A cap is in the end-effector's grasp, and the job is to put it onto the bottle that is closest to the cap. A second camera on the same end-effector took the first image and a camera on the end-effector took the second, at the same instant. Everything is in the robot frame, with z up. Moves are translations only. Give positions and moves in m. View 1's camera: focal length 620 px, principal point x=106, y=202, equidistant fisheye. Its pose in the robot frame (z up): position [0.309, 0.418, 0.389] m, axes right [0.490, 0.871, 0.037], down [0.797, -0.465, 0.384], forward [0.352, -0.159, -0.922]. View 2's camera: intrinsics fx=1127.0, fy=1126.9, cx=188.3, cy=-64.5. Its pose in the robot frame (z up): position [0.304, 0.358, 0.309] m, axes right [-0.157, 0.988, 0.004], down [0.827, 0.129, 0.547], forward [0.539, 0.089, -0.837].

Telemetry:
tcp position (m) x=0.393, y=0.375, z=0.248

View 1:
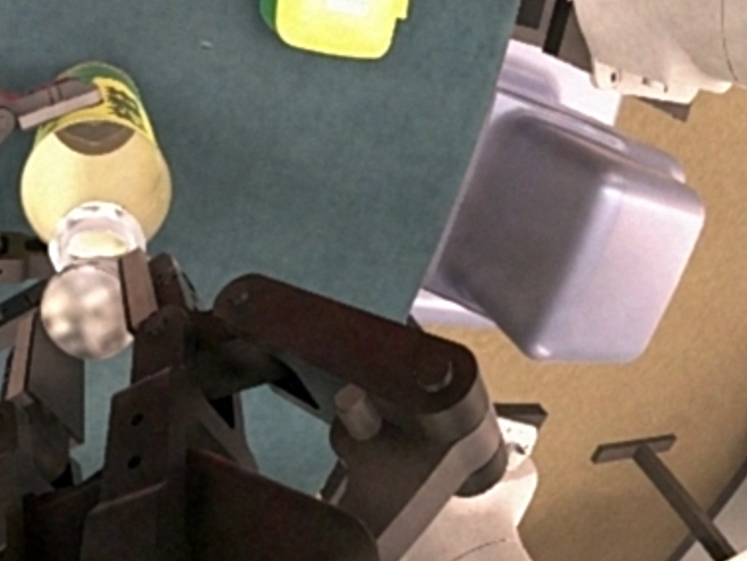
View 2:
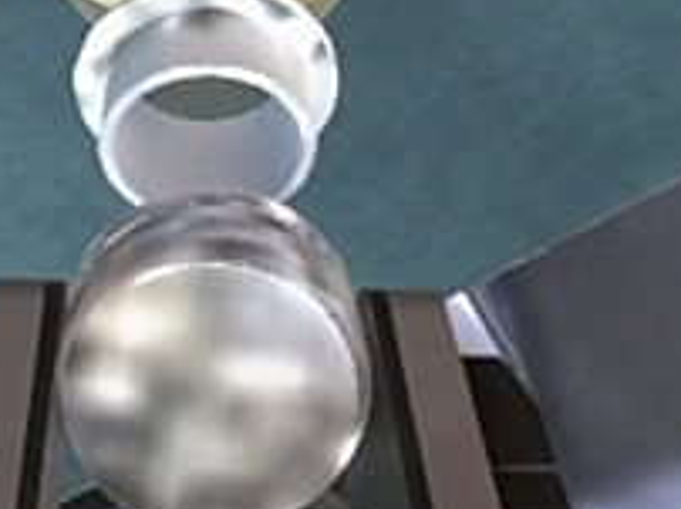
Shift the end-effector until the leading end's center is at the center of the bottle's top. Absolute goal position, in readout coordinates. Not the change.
x=0.393, y=0.375, z=0.224

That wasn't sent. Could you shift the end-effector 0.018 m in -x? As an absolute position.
x=0.375, y=0.375, z=0.248
